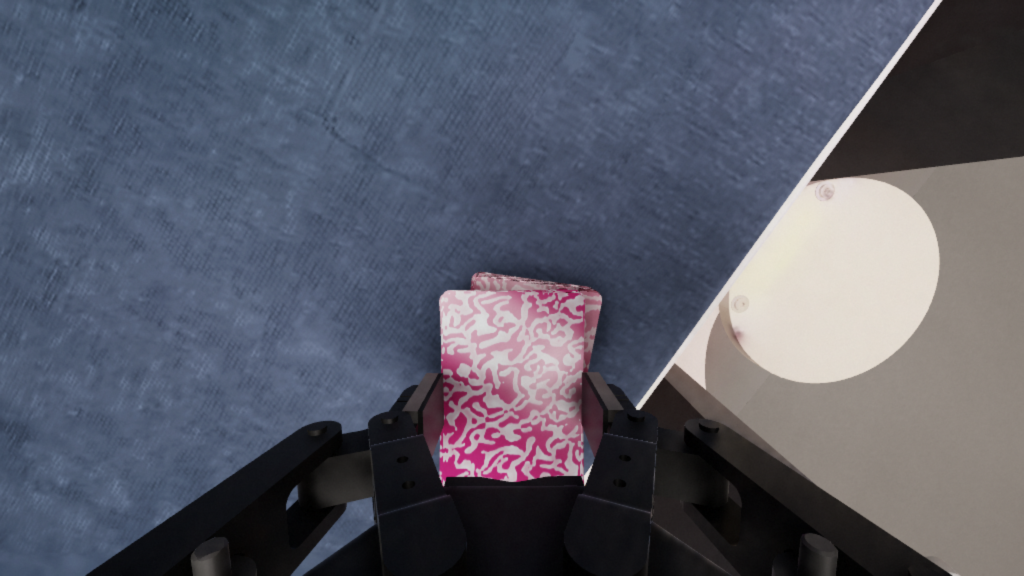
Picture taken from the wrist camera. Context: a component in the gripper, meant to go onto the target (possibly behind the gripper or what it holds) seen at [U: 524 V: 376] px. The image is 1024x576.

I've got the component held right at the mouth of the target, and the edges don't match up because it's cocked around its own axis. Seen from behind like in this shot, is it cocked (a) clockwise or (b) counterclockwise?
b
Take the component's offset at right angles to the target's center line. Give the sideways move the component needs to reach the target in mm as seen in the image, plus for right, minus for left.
+4.7 mm
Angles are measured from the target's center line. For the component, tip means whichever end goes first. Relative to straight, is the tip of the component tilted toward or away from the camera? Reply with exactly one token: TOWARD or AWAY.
AWAY
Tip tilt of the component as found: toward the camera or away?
As found, the tip is tilted 7° away from the camera.
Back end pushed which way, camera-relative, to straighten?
Away from the camera.
